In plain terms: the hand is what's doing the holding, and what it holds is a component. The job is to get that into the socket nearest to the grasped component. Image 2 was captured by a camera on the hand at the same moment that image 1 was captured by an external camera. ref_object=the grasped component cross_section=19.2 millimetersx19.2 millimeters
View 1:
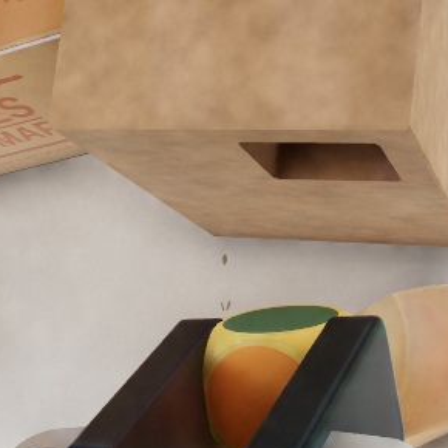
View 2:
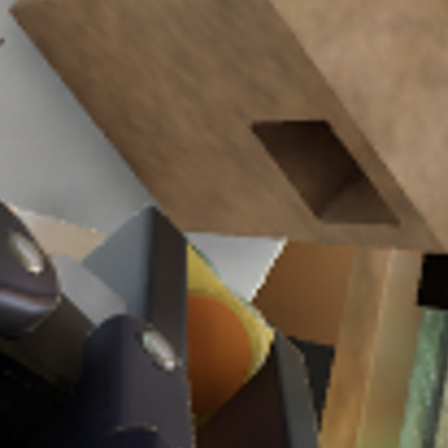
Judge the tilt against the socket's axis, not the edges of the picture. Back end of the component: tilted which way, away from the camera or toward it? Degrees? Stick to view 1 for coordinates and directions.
Away from the camera, 20°
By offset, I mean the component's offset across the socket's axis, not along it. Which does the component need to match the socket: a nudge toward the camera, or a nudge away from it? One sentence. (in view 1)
It needs a nudge away from the camera.
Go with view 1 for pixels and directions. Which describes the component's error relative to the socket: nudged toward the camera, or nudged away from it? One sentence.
It's nudged toward the camera.
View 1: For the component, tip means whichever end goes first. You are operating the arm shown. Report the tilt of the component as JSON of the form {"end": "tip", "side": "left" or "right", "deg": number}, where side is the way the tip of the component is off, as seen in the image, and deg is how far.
{"end": "tip", "side": "left", "deg": 12}
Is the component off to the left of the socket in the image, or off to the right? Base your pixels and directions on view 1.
It's off to the left.
